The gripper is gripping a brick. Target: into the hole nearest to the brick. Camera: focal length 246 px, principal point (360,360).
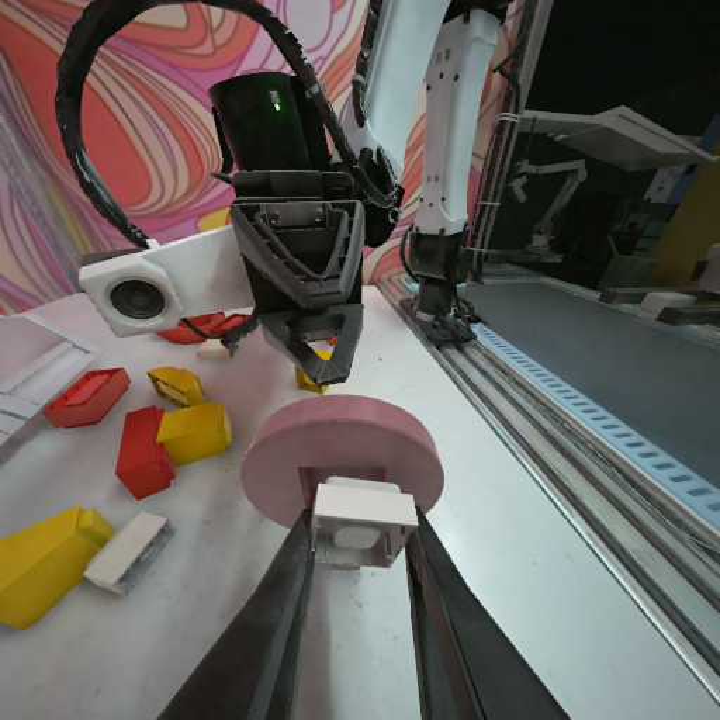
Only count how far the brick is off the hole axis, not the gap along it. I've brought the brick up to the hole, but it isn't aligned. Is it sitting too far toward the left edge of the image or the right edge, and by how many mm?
The right edge, 5.5 mm
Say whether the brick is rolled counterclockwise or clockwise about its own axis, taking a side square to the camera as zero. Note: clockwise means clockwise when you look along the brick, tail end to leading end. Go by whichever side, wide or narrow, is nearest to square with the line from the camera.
clockwise
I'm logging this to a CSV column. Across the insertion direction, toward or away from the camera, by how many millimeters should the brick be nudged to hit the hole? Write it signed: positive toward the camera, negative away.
-4.6
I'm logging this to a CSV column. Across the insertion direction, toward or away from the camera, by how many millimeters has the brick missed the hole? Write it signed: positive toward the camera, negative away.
4.6
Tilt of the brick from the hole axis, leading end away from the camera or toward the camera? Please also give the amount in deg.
away, 1 degree
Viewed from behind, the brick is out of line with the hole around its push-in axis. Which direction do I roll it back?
Counterclockwise
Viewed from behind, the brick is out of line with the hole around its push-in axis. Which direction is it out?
Clockwise
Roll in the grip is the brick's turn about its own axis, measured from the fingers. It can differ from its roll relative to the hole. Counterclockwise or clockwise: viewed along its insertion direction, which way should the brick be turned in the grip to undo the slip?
It should be turned counterclockwise in the grip.
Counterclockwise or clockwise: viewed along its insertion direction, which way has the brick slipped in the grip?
It has slipped clockwise in the grip.
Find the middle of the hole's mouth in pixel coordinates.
(342,492)
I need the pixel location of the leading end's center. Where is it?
(356,500)
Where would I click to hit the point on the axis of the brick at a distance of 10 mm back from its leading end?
(356,530)
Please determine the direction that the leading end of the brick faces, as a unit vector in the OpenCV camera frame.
[-0.01, -0.52, 0.86]
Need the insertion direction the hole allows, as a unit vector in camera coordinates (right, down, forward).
[0.00, -0.53, 0.85]
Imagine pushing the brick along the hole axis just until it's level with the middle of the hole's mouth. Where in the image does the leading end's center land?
(356,485)
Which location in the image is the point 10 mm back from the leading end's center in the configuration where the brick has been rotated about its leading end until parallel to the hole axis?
(356,530)
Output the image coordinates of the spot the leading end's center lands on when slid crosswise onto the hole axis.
(341,506)
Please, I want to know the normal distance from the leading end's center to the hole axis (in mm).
7.1 mm
